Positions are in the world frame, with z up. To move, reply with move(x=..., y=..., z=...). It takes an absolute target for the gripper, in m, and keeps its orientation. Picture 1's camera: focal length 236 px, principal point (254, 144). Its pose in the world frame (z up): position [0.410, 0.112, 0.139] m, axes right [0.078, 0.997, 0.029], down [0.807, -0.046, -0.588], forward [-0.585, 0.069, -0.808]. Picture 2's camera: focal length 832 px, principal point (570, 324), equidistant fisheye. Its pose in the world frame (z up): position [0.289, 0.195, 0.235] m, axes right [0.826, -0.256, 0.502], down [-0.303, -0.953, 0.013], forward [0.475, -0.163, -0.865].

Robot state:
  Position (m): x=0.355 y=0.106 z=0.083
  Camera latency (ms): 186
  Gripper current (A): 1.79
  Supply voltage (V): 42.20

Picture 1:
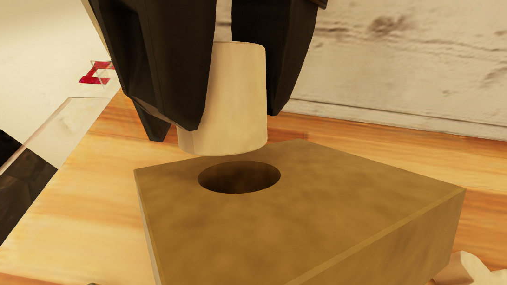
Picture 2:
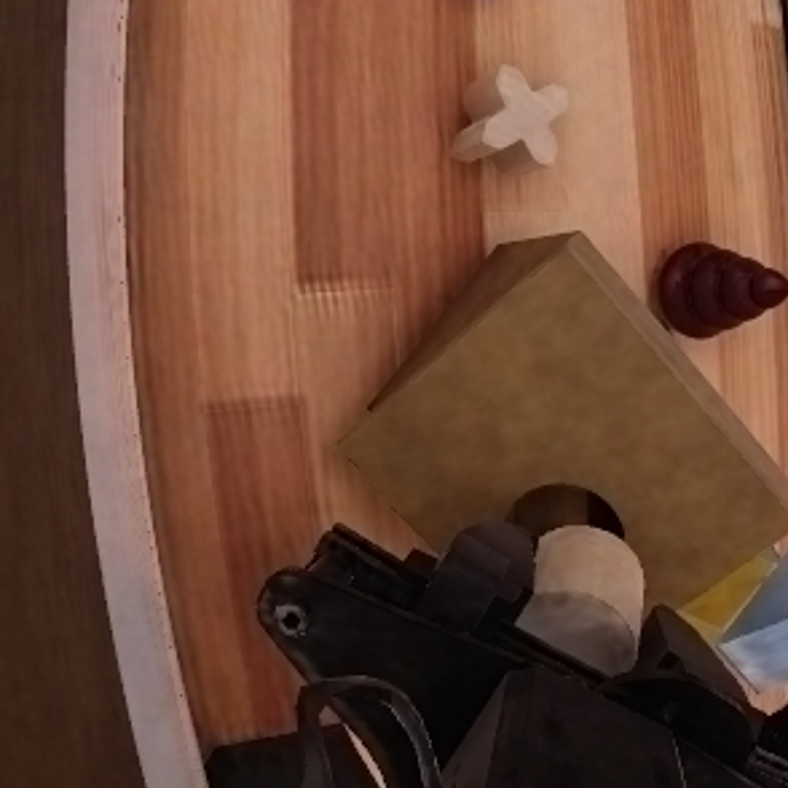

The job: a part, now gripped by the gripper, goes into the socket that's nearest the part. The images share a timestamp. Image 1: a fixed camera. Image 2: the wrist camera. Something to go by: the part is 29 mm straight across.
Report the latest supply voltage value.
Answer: 42.20 V
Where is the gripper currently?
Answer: x=0.355 y=0.106 z=0.083
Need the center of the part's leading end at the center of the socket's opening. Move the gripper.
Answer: move(x=0.359, y=0.111, z=0.069)
